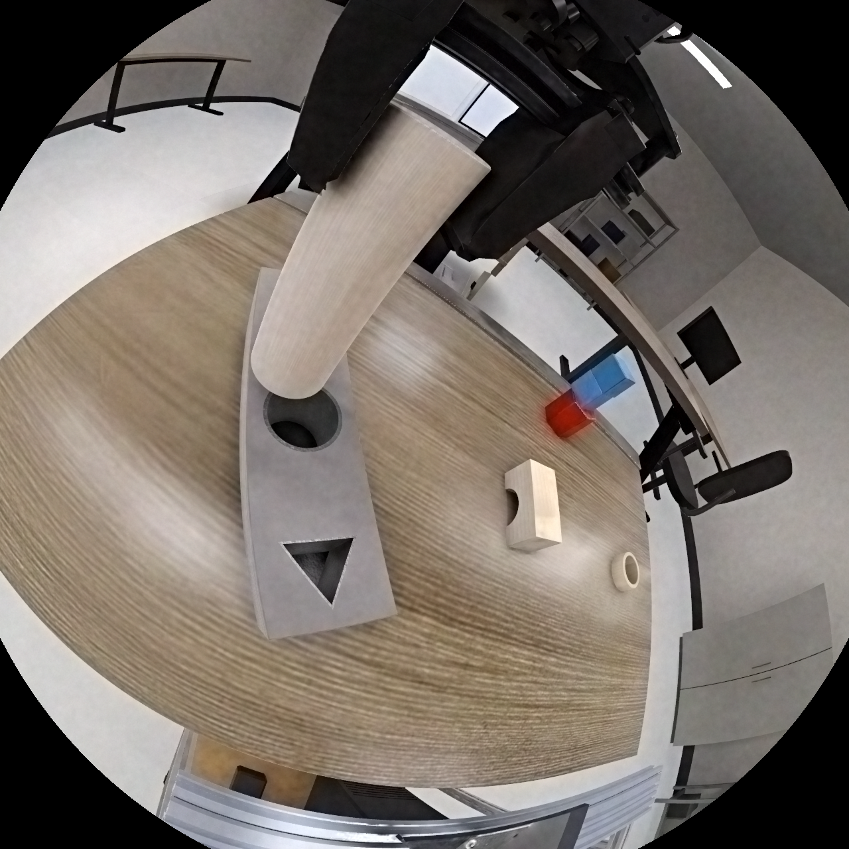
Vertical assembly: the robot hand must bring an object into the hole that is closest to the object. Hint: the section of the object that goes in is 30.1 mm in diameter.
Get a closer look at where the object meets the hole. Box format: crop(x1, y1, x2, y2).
crop(90, 10, 620, 540)
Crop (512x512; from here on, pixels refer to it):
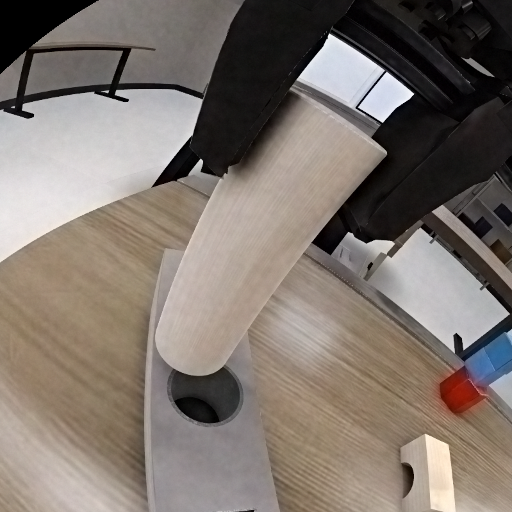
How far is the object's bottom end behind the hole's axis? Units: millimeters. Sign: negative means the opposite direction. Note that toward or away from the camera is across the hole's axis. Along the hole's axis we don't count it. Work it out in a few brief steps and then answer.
Lower end at [192, 343], hole at [206, 389]
Gap along the axis ≈ 19.6 mm
Pushed straight in, it lands at [183, 371]
Its miss has a component of 8.7 px away from the viewer
Scale that way ≈ 1.96 px/mm
Offset = 8.7 / 1.96 = 4.4 mm
Answer: 4.4
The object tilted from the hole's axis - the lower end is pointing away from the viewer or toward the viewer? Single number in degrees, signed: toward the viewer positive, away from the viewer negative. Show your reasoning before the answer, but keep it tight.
If it were straight, the object would be seen about 41° from end-on
It's seen about 41° from end-on
Its top leans 41 - 41 = 0°
Answer: 0
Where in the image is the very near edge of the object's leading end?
[179, 372]
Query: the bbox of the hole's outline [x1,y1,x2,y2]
[170, 360, 239, 423]
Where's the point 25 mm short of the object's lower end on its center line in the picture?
[215, 297]
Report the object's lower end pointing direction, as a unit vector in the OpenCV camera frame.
[-0.58, 0.46, 0.67]
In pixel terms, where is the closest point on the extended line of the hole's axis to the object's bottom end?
[218, 363]
